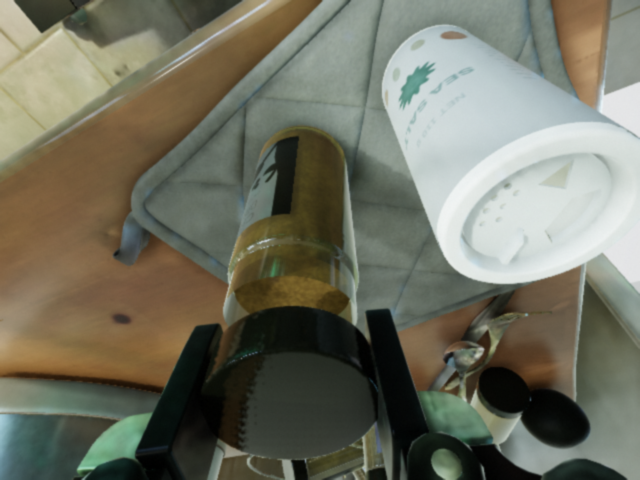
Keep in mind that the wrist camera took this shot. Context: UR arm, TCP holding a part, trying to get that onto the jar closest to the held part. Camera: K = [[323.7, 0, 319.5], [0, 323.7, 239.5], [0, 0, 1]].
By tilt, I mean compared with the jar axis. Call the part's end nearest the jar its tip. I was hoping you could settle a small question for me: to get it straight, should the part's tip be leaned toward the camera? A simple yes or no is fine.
Yes
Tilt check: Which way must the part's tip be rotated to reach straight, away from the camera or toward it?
The tip must be rotated 14° toward the camera.
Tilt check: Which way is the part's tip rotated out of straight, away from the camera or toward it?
The tip is rotated 14° away from the camera.
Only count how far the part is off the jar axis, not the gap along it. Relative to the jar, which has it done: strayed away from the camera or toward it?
away
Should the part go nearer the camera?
Yes
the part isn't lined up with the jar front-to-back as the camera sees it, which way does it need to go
forward, toward the camera
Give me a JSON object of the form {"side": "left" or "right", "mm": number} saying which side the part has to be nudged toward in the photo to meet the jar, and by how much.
{"side": "left", "mm": 2}
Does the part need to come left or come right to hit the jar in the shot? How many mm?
Left, 2 mm
